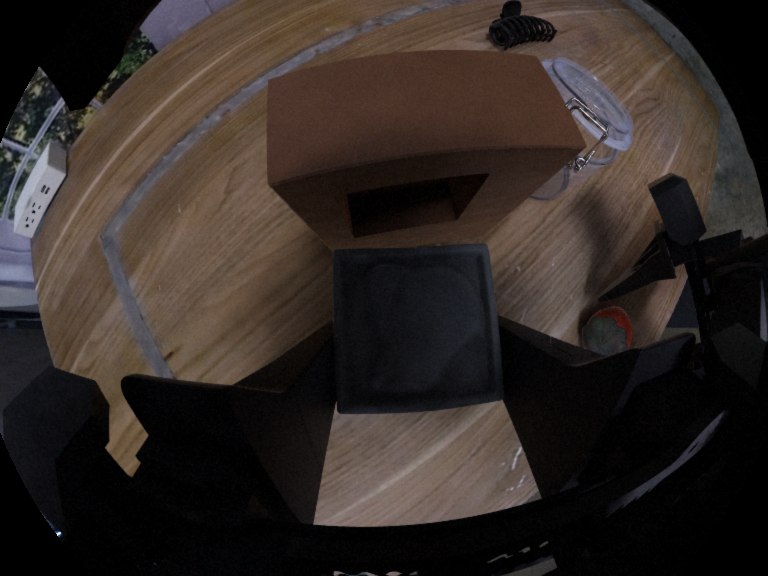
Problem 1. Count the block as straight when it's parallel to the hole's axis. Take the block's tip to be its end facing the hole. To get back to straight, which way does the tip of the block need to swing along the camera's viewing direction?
Toward the camera

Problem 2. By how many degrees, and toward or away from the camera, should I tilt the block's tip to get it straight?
10 degrees, toward the camera.

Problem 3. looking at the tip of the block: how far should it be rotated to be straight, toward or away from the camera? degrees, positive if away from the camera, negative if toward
-10°

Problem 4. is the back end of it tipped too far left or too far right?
left

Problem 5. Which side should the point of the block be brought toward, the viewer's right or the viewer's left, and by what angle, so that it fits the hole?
The viewer's left, 6°

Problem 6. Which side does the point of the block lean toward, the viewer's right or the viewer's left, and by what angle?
The viewer's right, 6°

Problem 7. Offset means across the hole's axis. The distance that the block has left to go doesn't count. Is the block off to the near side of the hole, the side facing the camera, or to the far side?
far

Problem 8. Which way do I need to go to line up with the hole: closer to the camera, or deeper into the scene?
Closer to the camera.

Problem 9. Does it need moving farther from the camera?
No.

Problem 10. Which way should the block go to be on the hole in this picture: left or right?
right

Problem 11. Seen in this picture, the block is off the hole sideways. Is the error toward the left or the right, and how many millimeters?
Toward the left, 6.2 mm
